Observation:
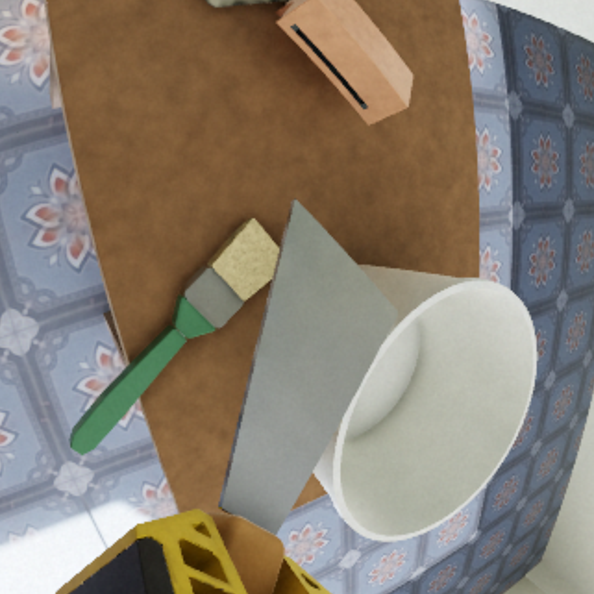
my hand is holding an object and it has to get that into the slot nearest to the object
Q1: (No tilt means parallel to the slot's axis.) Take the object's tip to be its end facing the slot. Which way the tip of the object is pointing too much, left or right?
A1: It points too much to the right.
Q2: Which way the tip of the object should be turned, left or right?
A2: It should be turned to the left.
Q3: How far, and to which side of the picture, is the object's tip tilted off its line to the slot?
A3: 5° to the right
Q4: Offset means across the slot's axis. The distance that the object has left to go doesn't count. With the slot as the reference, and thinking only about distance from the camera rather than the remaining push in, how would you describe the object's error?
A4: Closer to the camera than the target
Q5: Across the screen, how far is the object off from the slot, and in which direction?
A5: 36.6 mm to the right
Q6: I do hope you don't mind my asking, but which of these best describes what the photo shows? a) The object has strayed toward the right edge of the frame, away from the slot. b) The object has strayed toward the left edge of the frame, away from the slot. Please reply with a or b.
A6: a
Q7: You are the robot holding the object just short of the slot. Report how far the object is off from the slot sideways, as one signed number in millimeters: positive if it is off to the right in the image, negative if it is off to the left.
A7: +36.6 mm
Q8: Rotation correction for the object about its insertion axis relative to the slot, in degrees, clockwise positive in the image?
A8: +4
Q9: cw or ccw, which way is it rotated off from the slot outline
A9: ccw
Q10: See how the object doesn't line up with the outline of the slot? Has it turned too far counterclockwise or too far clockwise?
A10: counterclockwise
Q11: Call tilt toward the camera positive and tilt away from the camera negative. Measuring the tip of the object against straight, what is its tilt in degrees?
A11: -3°
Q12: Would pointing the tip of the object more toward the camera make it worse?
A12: No
